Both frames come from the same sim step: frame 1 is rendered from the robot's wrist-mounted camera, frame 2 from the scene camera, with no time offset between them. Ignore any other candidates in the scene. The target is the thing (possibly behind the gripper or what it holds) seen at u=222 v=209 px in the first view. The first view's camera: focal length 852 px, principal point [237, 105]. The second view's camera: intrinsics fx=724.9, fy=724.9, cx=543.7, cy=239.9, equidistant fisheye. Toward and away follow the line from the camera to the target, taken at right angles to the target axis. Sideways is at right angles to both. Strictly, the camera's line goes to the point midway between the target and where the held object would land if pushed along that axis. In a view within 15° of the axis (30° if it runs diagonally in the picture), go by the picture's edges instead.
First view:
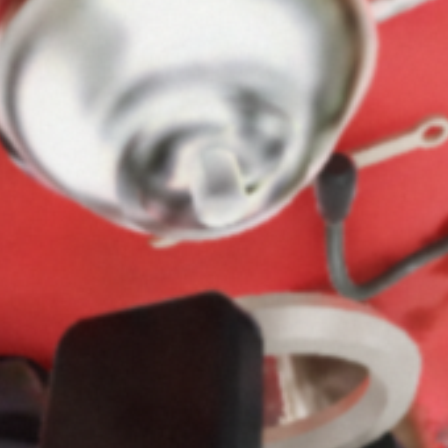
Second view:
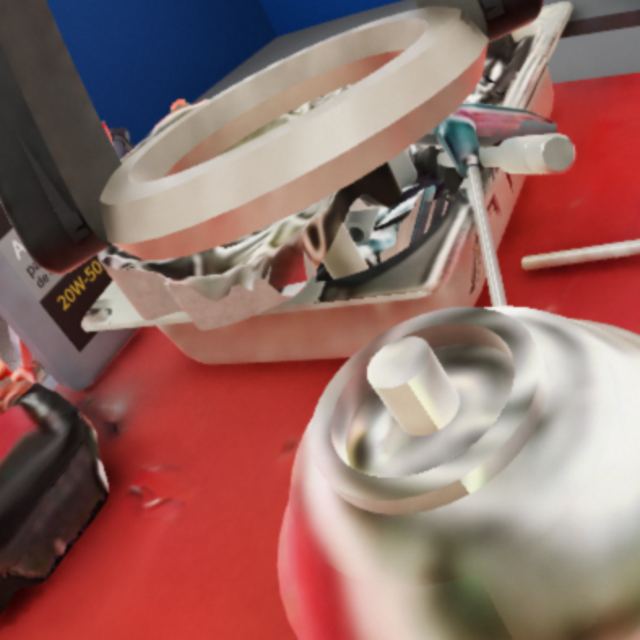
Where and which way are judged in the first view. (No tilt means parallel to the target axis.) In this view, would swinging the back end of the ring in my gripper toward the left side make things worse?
Yes
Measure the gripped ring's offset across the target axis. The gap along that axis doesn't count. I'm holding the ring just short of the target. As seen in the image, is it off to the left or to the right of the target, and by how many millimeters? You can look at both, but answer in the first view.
To the left, 2.0 mm
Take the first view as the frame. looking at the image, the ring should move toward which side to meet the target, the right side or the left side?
the right side
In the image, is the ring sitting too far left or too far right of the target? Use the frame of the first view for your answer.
Left
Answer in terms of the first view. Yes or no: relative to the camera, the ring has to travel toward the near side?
No
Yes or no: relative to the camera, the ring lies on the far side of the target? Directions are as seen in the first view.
No
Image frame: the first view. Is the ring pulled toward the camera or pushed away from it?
pulled
